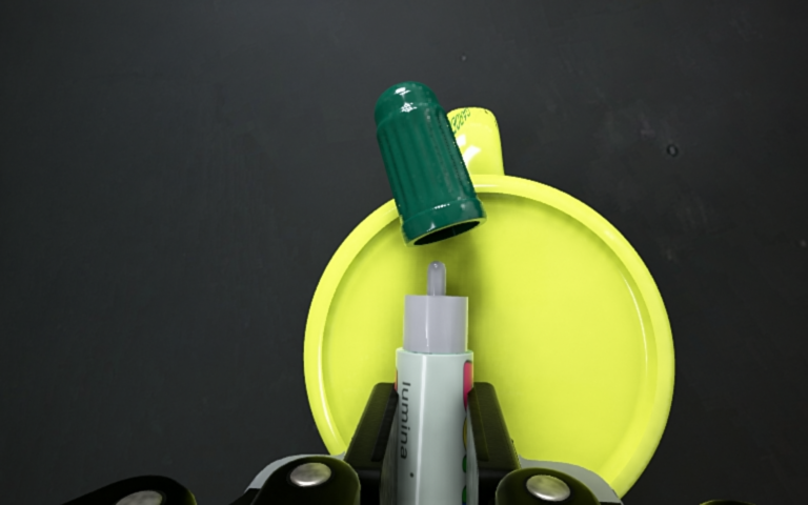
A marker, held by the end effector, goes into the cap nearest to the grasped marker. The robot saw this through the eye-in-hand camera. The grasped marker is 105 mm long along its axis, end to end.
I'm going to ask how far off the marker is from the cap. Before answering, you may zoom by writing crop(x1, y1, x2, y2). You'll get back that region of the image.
crop(320, 170, 640, 490)
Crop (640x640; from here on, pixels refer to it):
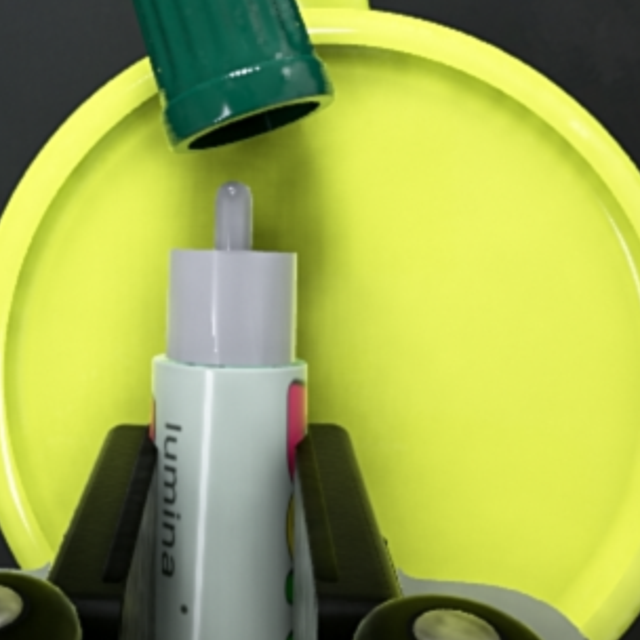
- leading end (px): (234, 180)
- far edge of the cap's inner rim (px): (255, 136)
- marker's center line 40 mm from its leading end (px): (227, 571)
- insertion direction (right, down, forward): [-0.30, -0.94, 0.14]
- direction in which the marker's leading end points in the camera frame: [0.02, -0.99, 0.11]
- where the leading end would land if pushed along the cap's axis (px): (220, 137)
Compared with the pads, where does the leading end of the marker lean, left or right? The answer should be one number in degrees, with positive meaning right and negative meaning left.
0
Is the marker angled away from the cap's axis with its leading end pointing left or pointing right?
right
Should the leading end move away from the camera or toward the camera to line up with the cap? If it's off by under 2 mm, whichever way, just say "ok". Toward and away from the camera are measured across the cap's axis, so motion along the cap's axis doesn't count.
ok
